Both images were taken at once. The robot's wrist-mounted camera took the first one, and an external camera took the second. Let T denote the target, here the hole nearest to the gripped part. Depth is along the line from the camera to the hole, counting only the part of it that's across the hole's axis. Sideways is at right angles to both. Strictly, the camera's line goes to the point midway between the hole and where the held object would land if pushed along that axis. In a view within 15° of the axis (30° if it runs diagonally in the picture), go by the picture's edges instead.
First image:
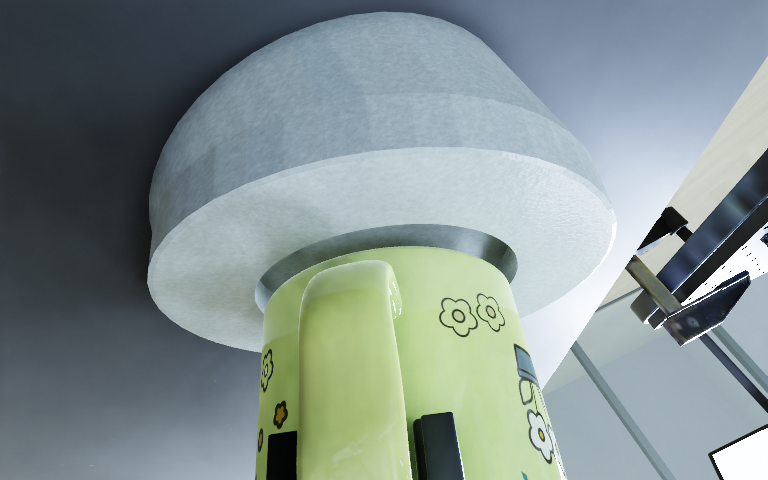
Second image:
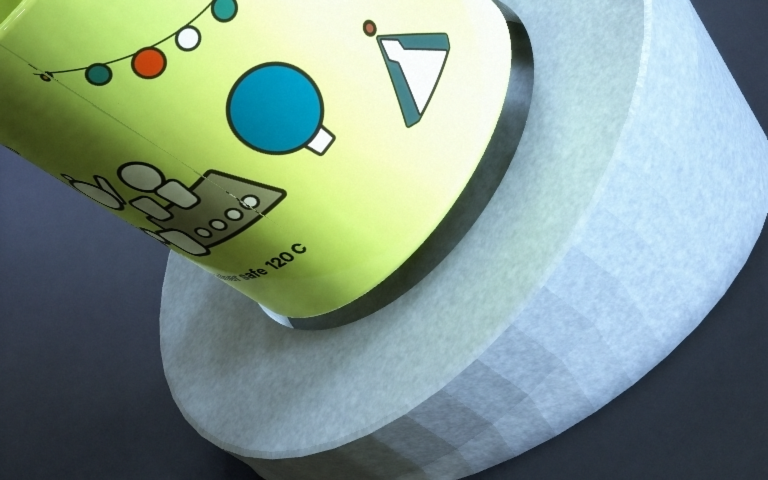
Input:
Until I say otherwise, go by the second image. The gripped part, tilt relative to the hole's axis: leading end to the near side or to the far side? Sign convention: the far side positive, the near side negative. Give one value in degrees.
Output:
-5

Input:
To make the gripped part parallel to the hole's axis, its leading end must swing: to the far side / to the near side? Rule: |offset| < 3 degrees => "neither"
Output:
far side

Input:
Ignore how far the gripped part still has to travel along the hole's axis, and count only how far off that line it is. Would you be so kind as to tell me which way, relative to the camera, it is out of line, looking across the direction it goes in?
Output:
Toward the camera

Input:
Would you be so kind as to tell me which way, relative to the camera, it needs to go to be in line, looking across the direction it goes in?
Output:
Away from the camera
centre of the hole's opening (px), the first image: (388, 291)
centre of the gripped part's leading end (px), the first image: (388, 312)
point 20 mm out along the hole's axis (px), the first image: (395, 349)
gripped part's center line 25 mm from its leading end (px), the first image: (396, 383)
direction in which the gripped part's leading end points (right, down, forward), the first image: [-0.10, -0.82, 0.56]
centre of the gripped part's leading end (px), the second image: (378, 154)
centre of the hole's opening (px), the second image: (382, 157)
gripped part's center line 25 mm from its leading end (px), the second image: (293, 94)
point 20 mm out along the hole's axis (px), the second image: (320, 110)
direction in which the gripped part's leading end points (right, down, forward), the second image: [0.73, 0.50, 0.47]
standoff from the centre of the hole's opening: 5 mm
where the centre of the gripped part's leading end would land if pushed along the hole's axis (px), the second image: (394, 166)
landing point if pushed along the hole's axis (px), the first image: (386, 298)

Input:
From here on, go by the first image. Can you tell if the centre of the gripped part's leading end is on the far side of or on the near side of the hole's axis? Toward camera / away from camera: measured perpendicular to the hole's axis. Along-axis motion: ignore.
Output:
far side

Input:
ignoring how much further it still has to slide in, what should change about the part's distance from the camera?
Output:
make it closer
